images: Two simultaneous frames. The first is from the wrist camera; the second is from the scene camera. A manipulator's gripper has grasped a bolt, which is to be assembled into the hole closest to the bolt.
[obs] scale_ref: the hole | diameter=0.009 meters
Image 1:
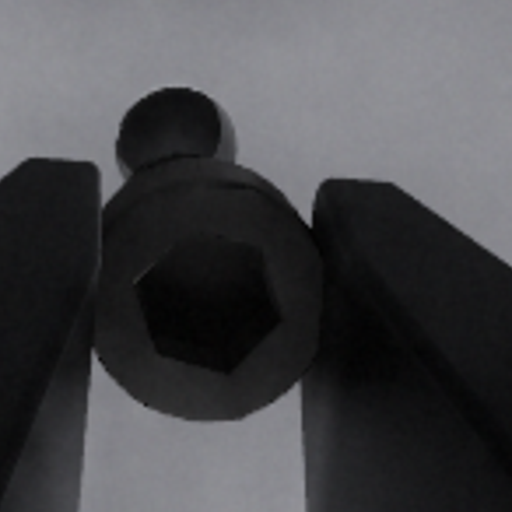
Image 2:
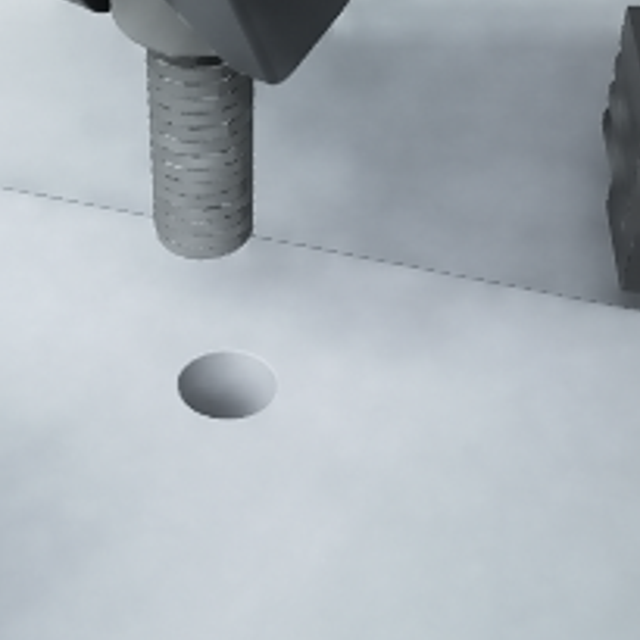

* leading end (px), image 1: [177, 213]
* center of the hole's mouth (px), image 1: [176, 146]
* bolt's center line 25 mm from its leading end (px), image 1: [203, 288]
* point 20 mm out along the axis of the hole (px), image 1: [193, 178]
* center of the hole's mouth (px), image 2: [227, 383]
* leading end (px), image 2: [203, 227]
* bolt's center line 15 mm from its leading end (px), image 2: [200, 73]
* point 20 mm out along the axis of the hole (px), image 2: [229, 209]
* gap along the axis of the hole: 19 mm
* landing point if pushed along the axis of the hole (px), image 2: [203, 394]
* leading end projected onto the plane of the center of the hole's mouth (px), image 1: [163, 179]
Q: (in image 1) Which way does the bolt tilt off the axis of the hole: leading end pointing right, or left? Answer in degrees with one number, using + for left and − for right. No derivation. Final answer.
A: 0
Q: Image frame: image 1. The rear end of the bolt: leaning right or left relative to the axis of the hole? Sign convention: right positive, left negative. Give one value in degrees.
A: 0
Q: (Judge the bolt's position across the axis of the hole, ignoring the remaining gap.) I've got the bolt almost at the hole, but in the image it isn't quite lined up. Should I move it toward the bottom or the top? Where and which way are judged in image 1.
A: top
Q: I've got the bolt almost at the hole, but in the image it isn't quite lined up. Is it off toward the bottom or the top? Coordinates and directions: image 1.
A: bottom
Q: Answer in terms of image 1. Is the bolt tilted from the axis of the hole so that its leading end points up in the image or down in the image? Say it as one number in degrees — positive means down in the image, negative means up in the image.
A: -1
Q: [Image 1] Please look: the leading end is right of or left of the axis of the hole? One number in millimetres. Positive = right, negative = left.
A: -1
